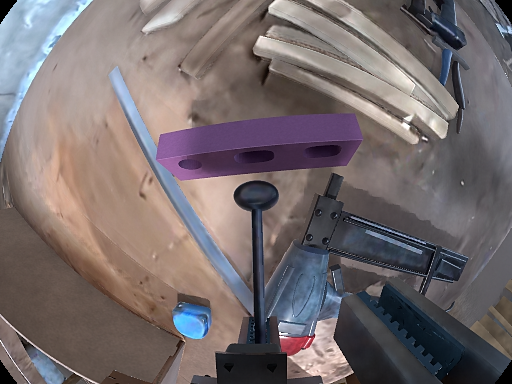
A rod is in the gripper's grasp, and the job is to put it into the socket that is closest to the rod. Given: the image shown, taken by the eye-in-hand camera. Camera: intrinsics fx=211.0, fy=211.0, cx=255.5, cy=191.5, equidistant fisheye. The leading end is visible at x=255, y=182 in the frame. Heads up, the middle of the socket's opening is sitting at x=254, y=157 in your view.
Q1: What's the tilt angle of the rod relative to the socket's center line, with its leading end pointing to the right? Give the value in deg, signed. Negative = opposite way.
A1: 1
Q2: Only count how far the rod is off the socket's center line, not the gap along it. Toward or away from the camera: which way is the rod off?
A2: Toward the camera
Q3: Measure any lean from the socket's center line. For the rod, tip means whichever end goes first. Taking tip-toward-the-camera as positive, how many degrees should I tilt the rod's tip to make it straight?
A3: 4 degrees
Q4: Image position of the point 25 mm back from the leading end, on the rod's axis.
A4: x=256, y=209
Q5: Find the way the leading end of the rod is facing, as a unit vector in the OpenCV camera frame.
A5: [-0.02, -0.93, 0.37]
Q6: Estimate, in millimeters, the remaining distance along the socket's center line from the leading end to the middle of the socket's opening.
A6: 32.0 mm
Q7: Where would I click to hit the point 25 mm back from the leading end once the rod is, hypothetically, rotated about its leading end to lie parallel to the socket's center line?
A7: x=257, y=210
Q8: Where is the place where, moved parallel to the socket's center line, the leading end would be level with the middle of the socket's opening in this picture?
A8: x=253, y=151
